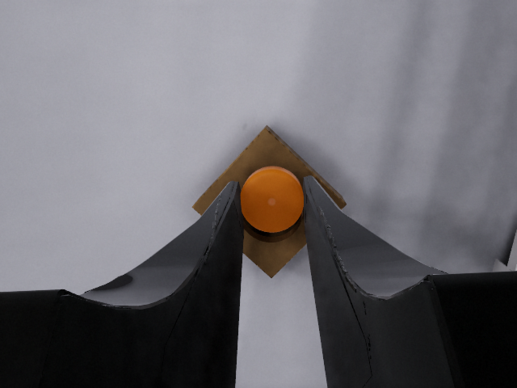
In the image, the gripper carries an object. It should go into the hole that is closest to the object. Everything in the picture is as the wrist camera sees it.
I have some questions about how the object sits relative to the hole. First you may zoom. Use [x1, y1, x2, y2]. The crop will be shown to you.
[190, 100, 380, 290]
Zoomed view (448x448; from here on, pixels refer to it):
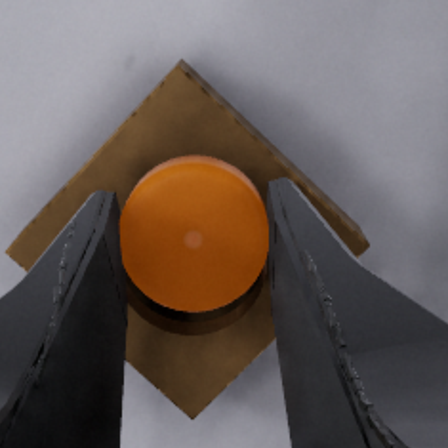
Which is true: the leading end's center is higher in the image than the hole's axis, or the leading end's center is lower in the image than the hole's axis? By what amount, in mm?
higher, 6.6 mm
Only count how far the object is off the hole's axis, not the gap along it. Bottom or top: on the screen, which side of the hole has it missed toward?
top
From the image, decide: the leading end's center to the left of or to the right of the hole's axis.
right
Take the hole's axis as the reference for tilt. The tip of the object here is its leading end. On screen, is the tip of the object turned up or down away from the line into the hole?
down
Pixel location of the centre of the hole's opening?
(190, 263)
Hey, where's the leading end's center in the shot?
(195, 227)
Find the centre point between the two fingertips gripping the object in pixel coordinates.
(187, 175)
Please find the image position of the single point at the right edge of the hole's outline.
(266, 264)
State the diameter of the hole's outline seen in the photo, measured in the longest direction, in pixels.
152 px
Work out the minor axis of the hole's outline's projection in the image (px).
146 px
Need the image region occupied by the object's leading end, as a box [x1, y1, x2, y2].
[123, 155, 267, 297]
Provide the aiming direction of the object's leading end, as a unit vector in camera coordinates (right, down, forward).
[0.06, -0.15, 0.99]
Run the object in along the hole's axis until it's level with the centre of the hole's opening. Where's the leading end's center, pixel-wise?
(195, 220)
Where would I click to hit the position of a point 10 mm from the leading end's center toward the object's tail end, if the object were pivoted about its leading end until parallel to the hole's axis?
(193, 243)
